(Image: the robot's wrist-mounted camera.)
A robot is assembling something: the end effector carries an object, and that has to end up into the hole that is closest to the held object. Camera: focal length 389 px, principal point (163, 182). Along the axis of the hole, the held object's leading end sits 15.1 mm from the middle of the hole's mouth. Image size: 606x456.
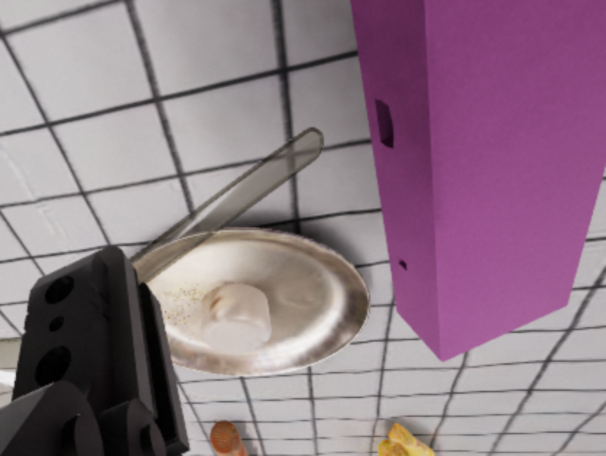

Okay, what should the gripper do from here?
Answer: Swing the object's tail end 9° toward the top of the picture and 11° further from the camera, pivoting on its leading end. Shift the object 4.7 mm toward the bottom of the picture. Then guide it straight in.
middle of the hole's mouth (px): (385, 125)
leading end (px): (323, 135)
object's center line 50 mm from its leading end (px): (170, 246)
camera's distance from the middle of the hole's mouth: 11.8 cm
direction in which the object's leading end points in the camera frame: [0.81, -0.56, 0.14]
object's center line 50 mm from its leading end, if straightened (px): (155, 220)
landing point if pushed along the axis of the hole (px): (375, 109)
